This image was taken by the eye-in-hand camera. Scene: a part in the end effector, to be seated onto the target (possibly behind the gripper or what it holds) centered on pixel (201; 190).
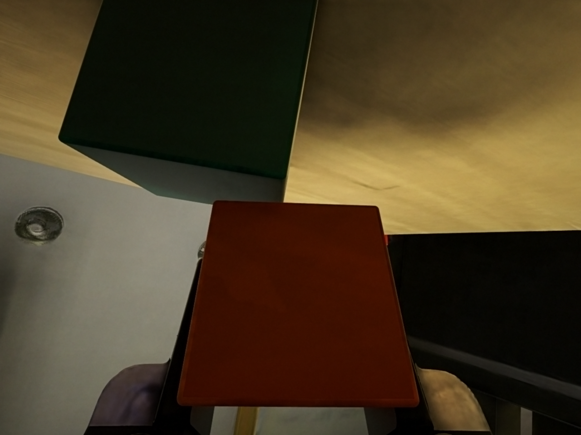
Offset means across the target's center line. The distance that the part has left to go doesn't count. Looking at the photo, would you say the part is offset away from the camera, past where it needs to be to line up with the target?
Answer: No

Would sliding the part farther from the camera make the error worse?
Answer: No

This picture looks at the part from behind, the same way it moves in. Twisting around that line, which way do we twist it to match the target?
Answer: Clockwise.

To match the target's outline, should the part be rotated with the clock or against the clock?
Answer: with

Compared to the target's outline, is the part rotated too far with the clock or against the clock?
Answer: against

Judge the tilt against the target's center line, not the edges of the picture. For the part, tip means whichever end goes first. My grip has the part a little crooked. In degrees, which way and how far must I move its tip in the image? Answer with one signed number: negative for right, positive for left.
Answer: -3.6°

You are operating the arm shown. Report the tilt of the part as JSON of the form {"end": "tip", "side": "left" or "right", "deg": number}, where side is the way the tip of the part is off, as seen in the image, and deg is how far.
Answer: {"end": "tip", "side": "left", "deg": 3.6}

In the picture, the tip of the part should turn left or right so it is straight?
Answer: right

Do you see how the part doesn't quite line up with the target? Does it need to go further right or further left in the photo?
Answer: It needs to go further left.

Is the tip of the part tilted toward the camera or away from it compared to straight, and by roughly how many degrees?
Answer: Away from the camera, 24.7°

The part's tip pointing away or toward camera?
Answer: away

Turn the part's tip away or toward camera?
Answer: toward
